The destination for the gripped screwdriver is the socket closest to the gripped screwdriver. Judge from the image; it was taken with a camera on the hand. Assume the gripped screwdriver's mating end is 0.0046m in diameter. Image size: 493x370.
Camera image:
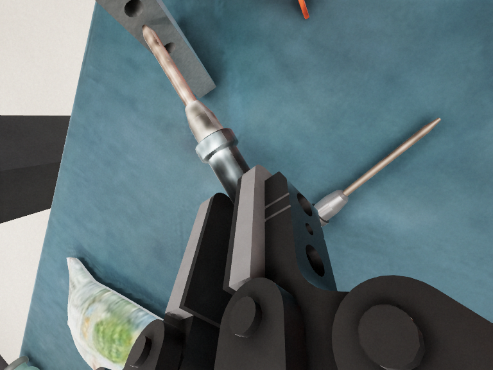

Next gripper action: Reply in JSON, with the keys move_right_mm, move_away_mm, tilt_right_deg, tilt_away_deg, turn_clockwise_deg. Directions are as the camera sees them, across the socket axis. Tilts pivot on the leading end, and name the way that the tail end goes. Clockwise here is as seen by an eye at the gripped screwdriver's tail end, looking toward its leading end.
{"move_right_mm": 0.3, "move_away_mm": -6.9, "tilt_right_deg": 1, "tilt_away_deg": 5, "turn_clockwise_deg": 0}
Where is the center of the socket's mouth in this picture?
(134, 8)
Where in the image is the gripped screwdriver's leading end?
(144, 27)
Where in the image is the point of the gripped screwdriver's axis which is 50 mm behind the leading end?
(216, 145)
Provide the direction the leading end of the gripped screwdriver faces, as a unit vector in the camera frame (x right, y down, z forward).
[-0.52, -0.85, 0.09]
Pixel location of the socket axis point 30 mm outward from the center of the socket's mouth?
(183, 86)
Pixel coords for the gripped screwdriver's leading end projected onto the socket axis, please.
(136, 12)
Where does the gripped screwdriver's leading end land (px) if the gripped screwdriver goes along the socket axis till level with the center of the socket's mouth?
(142, 22)
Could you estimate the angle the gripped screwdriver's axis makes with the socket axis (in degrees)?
5°
